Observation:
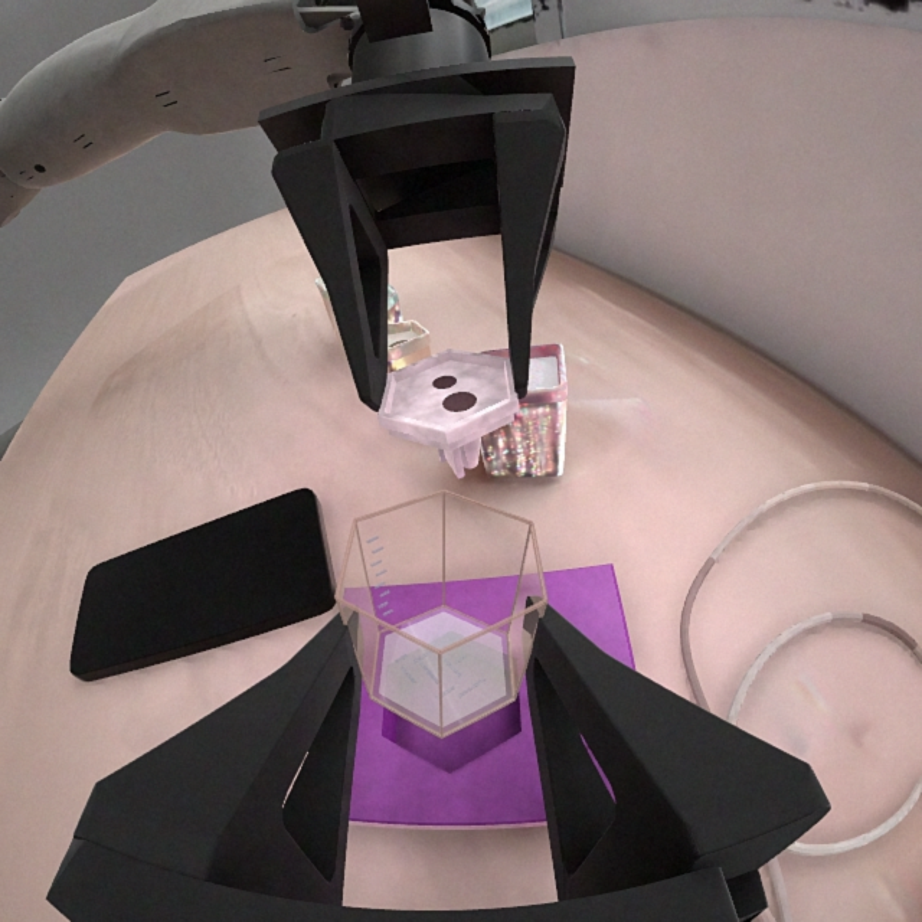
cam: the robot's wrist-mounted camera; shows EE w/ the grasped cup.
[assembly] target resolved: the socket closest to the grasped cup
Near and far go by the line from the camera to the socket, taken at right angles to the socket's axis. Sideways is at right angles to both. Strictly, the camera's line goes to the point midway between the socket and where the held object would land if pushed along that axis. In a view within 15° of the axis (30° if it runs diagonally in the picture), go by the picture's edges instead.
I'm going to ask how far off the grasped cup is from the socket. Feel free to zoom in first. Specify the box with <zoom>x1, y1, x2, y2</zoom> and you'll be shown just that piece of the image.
<zoom>270, 440, 620, 790</zoom>
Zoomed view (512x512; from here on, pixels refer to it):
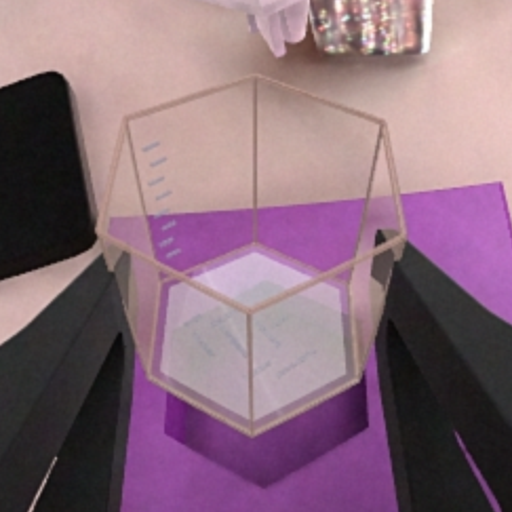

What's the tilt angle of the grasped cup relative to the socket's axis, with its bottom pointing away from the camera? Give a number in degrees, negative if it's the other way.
-4

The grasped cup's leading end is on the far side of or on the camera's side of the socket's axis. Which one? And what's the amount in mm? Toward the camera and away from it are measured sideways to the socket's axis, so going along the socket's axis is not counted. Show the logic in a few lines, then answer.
Bottom at x=254, y=333, socket at x=264, y=378
Gap along the axis ≈ 11.9 mm
Pushed straight in, it lands at x=265, y=354
Its miss has a component of 21.3 px away from the camera
Scale that way ≈ 4.51 px/mm
Offset = 21.3 / 4.51 = 4.7 mm
Answer: Far side, 4.7 mm

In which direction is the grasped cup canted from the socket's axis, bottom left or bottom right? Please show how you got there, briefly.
Bottom at x=254, y=333
30 mm back along its center line: x=253, y=233
If it were straight, that would be at x=217, y=259
The difference has a component of 44.1 px right
At about 6.44 px/mm, that's 44.1 / 6.44 = 6.8 mm
Its back end leans asin(6.8 / 30) = 13° that way, so its bottom points left
Answer: Left

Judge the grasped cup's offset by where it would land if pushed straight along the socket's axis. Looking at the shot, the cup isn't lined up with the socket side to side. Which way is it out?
Right

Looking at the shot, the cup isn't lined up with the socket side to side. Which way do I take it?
Left

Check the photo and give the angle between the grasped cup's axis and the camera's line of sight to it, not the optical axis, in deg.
32°

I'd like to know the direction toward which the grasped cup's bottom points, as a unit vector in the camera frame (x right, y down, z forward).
[-0.02, 0.83, 0.55]

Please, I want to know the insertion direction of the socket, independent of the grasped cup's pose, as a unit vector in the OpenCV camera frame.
[0.15, 0.73, 0.67]

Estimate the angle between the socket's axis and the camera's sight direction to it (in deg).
21°
